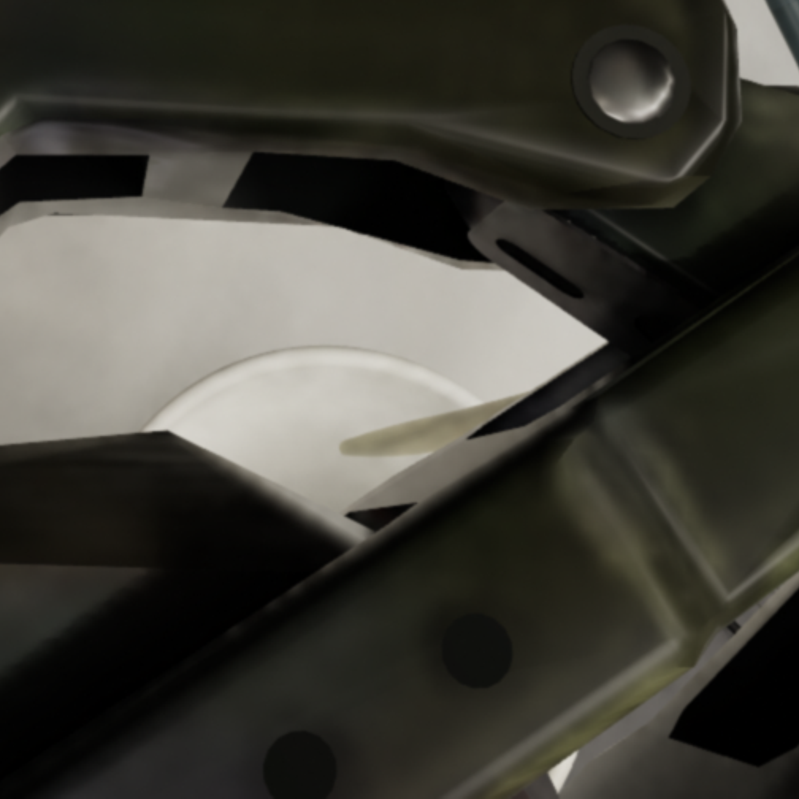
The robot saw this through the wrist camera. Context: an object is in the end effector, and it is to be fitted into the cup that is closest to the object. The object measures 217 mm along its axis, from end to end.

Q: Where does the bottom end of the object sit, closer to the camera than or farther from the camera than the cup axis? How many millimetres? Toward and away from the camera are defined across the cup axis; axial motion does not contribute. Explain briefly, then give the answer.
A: Leading end at [346, 448], cup at [341, 618]
Gap along the axis ≈ 0.8 mm
Pushed straight in, it lands at [345, 449]
Its miss has a component of 43.1 px farther from the camera
Scale that way ≈ 5.84 px/mm
Offset = 43.1 / 5.84 = 7.4 mm
Final answer: Farther, 7.4 mm

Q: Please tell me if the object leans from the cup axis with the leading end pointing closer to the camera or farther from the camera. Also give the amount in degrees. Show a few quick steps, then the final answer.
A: If it were straight, the object would be seen about 17° from end-on
It's seen about 17° from end-on
Its back end leans 17 - 17 = 0°
Final answer: 0°

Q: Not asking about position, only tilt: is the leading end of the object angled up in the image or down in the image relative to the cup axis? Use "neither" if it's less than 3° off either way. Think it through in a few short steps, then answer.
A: Leading end at [346, 448]
50 mm back along its center line: [444, 415]
If it were straight, that would be at [439, 411]
The difference has a component of 5.1 px down in the image
At about 7.27 px/mm, that's 5.1 / 7.27 = 0.7 mm
Its back end leans asin(0.7 / 50) = 1° that way, so its leading end points up in the image
Final answer: neither
